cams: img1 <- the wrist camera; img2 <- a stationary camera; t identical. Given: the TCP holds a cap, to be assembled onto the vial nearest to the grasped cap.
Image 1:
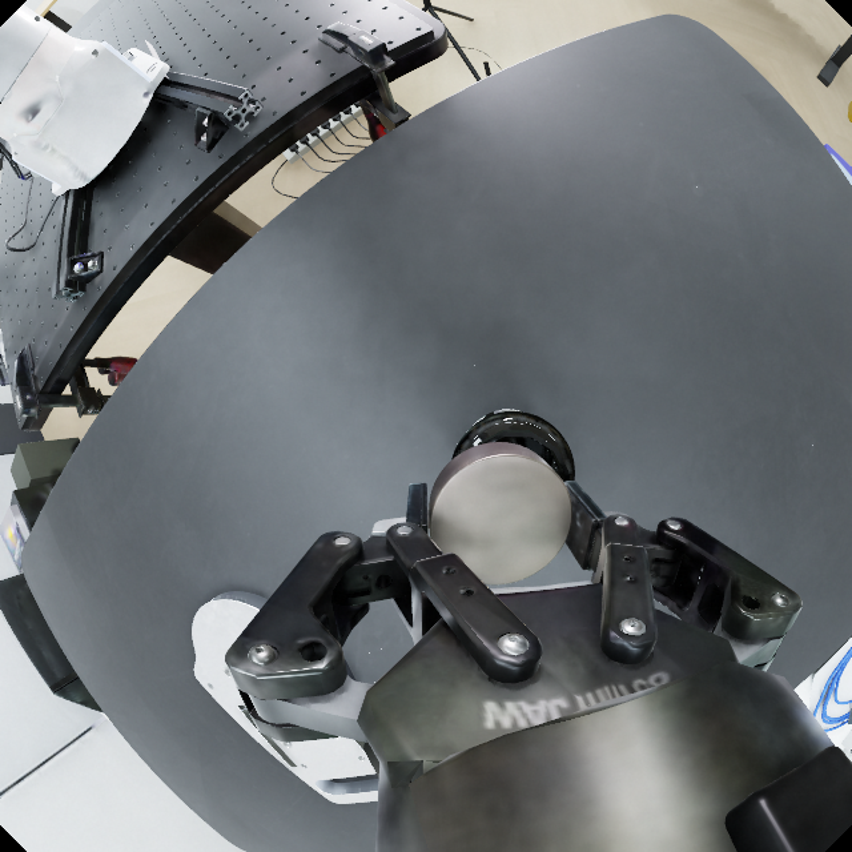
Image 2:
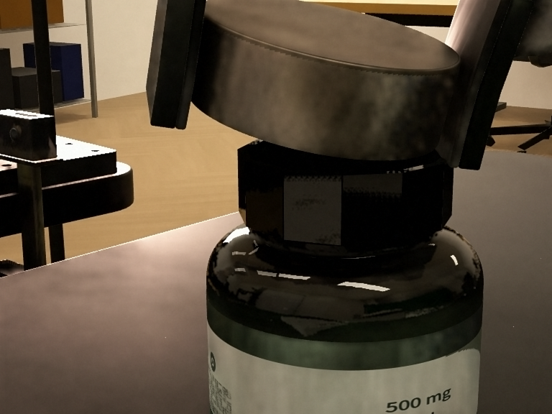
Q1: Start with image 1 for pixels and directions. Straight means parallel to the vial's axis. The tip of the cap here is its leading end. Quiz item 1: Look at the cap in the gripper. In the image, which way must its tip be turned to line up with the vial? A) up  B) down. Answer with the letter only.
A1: B

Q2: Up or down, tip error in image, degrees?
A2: Up 9.3°

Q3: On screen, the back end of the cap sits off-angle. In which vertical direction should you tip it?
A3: Up

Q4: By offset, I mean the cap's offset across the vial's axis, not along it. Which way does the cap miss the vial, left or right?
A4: left

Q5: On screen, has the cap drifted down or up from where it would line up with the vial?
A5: Down

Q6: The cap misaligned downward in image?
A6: Yes

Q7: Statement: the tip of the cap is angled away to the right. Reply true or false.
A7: false
